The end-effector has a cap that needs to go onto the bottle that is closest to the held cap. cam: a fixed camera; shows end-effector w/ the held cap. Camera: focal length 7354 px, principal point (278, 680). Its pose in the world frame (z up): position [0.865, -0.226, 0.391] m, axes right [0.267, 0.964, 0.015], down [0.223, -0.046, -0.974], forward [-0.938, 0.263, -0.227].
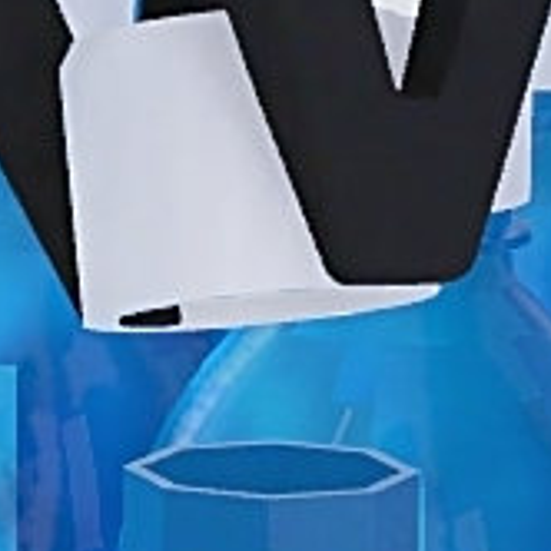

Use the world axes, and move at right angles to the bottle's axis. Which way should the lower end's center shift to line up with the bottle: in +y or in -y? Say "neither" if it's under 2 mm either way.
neither
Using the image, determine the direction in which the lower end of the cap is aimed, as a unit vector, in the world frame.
[0.29, 0.03, -0.96]
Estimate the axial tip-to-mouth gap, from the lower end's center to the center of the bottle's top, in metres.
0.0143
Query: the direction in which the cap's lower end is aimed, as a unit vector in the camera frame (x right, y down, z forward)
[0.10, 0.99, -0.04]
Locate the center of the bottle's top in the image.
(272, 468)
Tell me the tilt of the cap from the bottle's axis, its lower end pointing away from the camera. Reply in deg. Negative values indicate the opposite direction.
-16
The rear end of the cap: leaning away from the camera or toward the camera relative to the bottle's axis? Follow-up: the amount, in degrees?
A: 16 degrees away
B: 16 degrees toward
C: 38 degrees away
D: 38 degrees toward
A
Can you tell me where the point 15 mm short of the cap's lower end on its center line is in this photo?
(244, 135)
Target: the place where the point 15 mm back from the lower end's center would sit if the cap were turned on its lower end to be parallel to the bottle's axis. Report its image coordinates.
(264, 135)
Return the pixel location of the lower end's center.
(261, 308)
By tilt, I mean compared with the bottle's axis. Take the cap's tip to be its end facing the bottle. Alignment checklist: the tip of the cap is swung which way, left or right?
right
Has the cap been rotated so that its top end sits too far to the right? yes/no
no
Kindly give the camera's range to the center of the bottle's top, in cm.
63.6 cm
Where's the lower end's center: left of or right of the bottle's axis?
Left
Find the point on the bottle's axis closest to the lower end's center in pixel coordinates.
(274, 305)
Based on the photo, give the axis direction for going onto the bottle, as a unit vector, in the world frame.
[0.00, 0.00, -1.00]
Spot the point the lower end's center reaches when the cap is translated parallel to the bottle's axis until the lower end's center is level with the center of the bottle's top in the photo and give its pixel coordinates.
(259, 471)
